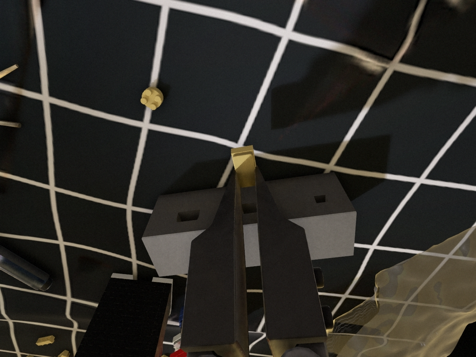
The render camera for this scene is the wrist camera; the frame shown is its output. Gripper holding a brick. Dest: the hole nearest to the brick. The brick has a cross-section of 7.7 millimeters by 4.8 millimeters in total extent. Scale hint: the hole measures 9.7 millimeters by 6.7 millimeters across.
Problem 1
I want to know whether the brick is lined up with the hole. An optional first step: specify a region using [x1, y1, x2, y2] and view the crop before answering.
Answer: [190, 120, 310, 240]
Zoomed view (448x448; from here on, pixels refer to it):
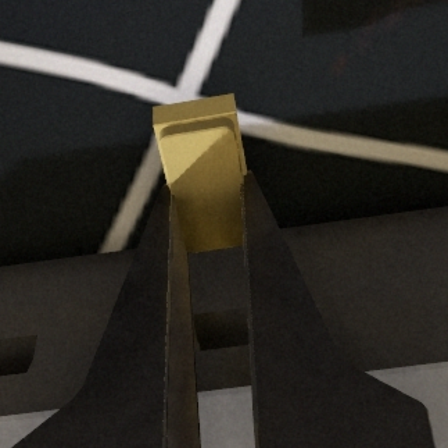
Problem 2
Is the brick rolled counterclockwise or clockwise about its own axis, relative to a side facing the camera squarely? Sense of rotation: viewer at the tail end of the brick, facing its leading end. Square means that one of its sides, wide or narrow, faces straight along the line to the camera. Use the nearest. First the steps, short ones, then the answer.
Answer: Across its leading end, its midline runs from [182, 242] to [256, 230]
Square to the camera, that would run from [182, 244] to [256, 228]
So it's rolled about 4° clockwise
So: Clockwise
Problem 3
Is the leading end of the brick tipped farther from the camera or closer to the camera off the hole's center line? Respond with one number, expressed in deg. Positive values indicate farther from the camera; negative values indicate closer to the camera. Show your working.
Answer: If it were straight, the brick would be seen about 57° from end-on
It's seen about 48° from end-on
Its tail end leans 57 - 48 = 9° closer to the camera, so its leading end points farther from the camera
So: 9
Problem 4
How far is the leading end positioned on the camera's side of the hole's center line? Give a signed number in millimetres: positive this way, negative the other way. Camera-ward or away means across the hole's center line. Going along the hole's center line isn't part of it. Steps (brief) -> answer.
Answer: Leading end at [219, 236], hole at [235, 327]
Gap along the axis ≈ 14.3 mm
Pushed straight in, it lands at [237, 345]
Its miss has a component of 18.3 px closer to the camera
Scale that way ≈ 5.66 px/mm
Offset = 18.3 / 5.66 = 3.2 mm
So: 3.2
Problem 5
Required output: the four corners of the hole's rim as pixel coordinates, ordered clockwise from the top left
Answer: [192, 314], [276, 303], [281, 340], [193, 351]
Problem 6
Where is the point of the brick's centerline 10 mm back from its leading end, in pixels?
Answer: [203, 160]
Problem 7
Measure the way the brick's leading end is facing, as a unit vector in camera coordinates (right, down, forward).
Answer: [0.18, 0.74, 0.65]
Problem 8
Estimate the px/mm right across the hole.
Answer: 9.0
